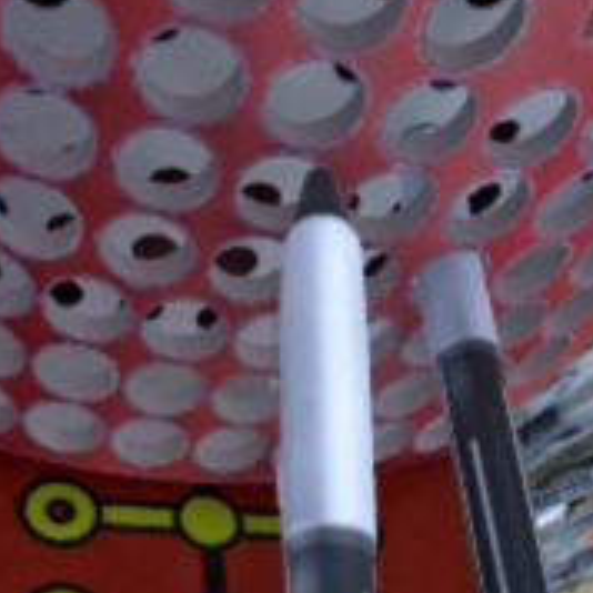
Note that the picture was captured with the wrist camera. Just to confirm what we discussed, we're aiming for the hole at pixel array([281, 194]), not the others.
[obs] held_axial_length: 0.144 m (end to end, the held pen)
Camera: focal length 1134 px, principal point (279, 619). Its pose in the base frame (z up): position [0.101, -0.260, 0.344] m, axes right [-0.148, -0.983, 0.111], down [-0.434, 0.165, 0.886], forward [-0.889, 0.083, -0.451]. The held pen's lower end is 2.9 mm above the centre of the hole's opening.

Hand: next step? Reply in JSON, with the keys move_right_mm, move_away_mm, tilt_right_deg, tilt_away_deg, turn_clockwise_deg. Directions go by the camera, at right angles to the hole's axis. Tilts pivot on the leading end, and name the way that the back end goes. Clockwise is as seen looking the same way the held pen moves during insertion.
{"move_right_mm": -5.6, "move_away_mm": 4.9, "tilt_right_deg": 6, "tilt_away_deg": -1, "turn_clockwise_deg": 0}
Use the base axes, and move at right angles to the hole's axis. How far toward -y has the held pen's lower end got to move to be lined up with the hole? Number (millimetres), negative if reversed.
-5.6
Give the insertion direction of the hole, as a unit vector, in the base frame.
[0.00, 0.00, -1.00]
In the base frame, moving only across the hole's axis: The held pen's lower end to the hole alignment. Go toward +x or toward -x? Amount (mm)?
-x, 4.9 mm
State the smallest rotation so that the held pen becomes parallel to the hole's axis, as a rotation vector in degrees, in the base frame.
[6, 1, 0]
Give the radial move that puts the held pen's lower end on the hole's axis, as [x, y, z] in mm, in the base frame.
[-4.9, 5.6, 0.0]
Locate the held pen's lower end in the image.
(319, 173)
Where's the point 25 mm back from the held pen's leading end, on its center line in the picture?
(323, 320)
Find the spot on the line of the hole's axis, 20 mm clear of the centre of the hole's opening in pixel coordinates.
(298, 302)
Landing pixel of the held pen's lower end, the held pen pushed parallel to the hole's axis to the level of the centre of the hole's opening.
(316, 158)
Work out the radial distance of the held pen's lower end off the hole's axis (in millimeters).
7.4 mm
